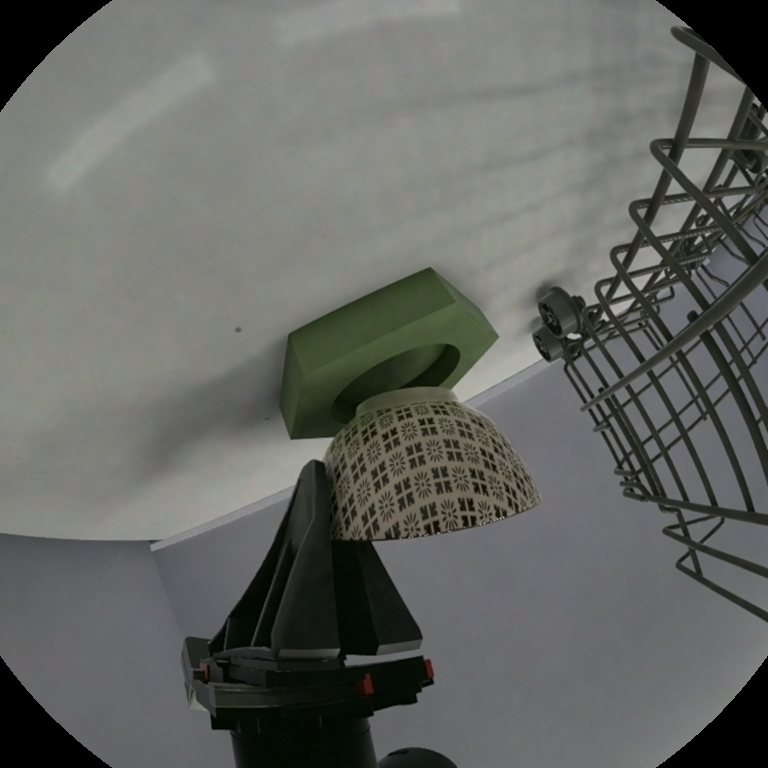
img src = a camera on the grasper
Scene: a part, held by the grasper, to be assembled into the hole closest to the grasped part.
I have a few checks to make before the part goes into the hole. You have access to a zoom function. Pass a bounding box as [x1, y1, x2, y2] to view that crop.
[220, 310, 490, 580]
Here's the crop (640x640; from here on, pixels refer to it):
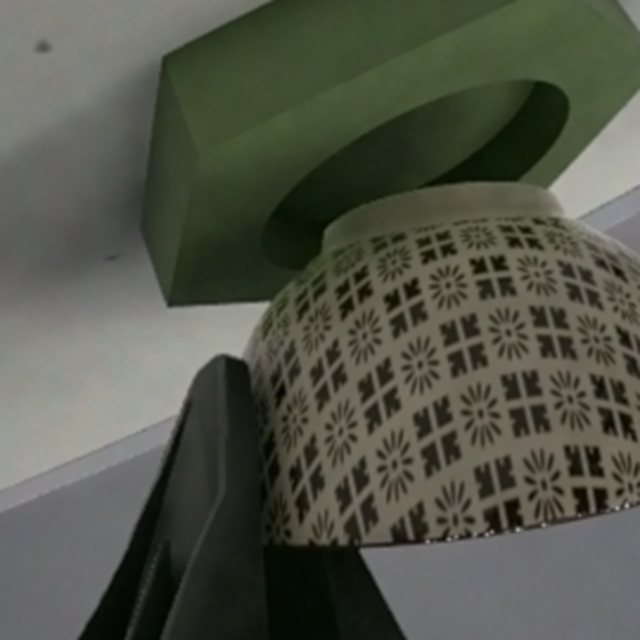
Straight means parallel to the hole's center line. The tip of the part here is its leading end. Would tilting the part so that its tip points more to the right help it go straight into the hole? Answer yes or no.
no
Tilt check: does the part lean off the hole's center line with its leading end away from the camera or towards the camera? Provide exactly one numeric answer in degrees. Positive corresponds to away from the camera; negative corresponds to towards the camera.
-1.1
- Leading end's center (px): [442, 221]
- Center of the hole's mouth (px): [421, 186]
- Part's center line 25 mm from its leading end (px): [458, 331]
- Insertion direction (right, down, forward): [-0.42, -0.83, 0.37]
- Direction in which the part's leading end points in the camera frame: [-0.12, -0.94, 0.33]
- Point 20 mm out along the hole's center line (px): [460, 262]
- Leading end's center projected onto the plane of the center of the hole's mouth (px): [423, 185]
